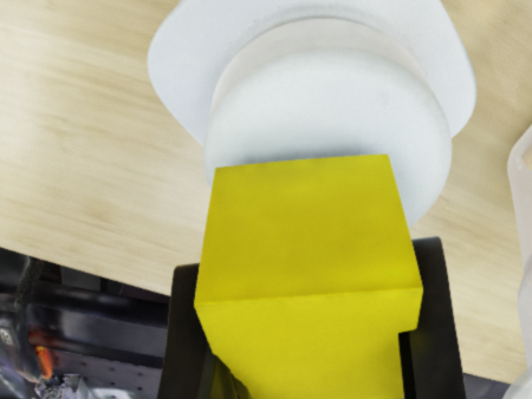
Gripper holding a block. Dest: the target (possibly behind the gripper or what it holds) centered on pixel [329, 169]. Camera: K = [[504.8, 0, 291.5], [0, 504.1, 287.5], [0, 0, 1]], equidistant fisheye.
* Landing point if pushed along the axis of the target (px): (306, 206)

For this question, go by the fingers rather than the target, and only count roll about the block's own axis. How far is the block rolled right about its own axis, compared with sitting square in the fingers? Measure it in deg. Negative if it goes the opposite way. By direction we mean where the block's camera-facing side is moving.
6
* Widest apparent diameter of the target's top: 251 px
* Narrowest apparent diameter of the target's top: 205 px

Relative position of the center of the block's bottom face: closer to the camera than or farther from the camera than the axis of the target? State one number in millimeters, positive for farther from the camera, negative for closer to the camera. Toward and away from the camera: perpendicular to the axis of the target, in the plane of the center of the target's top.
7.1
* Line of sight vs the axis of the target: 36°
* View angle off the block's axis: 42°

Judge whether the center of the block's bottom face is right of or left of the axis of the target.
Left

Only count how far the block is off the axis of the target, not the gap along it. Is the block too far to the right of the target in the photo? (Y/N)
N

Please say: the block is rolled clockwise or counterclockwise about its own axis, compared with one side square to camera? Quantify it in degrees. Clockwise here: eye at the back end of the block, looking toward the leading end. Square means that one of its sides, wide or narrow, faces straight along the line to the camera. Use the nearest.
2° counterclockwise
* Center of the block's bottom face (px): (307, 223)
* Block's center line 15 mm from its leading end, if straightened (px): (311, 295)
